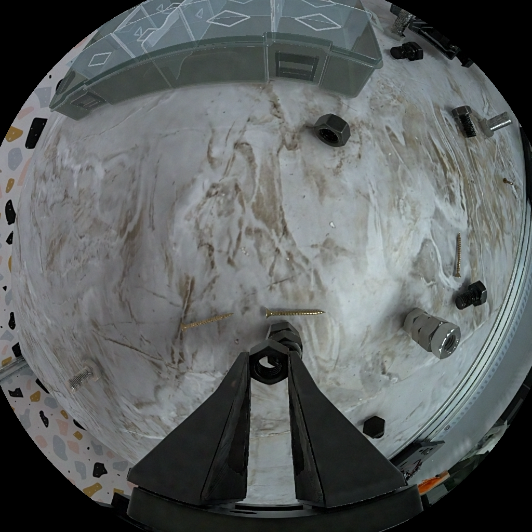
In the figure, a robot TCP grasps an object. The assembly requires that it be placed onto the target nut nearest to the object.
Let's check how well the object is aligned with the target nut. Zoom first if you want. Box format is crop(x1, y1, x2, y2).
crop(220, 310, 320, 410)
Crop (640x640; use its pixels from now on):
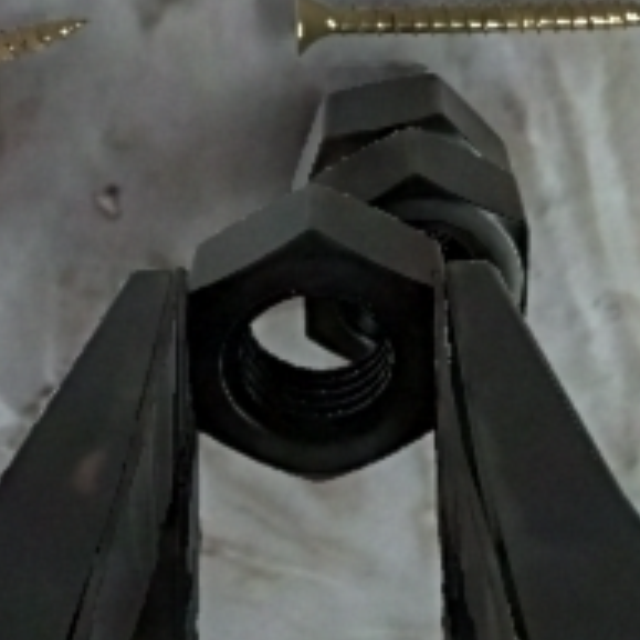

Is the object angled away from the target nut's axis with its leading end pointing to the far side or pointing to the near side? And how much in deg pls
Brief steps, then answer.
Leading end at (318, 303)
10 mm back along its center line: (316, 357)
If it were straight, that would be at (316, 369)
The difference has a component of 11.3 px to the near side
At about 9.77 px/mm, that's 11.3 / 9.77 = 1.2 mm
Its rear end leans asin(1.2 / 10) = 7° that way, so its leading end points to the far side
Answer: far side, 7°

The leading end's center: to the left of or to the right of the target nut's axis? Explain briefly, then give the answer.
Leading end at (318, 303), target nut at (415, 290)
Gap along the axis ≈ 5.8 mm
Pushed straight on, it lands at (320, 268)
Its miss has a component of 95.2 px left
Scale that way ≈ 10.97 px/mm
Offset = 95.2 / 10.97 = 8.7 mm
Answer: left

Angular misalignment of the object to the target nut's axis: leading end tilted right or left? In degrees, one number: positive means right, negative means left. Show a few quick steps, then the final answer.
Leading end at (318, 303)
10 mm back along its center line: (316, 357)
If it were straight, that would be at (316, 369)
The difference has a component of 0.4 px right
At about 12.53 px/mm, that's 0.4 / 12.53 = 0.0 mm
Its rear end leans asin(0.0 / 10) = 0° that way
Answer: 0

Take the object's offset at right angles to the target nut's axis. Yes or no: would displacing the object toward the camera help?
No

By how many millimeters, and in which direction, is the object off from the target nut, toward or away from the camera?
2.7 mm toward the camera

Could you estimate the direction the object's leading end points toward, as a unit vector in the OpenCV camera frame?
[0.04, -0.01, 1.00]

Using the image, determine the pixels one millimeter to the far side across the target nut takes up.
8.9

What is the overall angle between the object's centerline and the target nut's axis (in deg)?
7°
